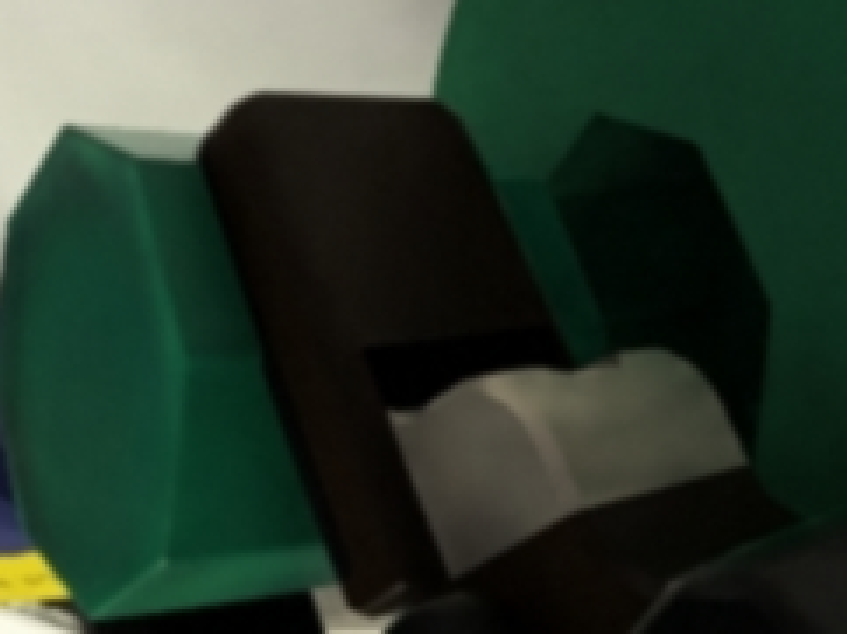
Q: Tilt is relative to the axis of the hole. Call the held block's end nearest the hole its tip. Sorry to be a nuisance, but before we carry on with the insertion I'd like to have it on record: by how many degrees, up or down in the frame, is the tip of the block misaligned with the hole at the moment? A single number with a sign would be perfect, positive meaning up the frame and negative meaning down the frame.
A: -4°
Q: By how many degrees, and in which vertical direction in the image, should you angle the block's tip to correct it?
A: 4° up
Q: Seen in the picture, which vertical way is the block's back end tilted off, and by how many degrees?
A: Up, 4°
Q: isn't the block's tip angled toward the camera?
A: no
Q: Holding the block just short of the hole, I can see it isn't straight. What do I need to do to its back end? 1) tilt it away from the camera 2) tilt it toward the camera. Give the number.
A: 1
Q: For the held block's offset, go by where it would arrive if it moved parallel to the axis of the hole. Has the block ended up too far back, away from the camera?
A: Yes
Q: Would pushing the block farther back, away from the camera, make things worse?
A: Yes
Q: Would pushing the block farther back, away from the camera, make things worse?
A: Yes
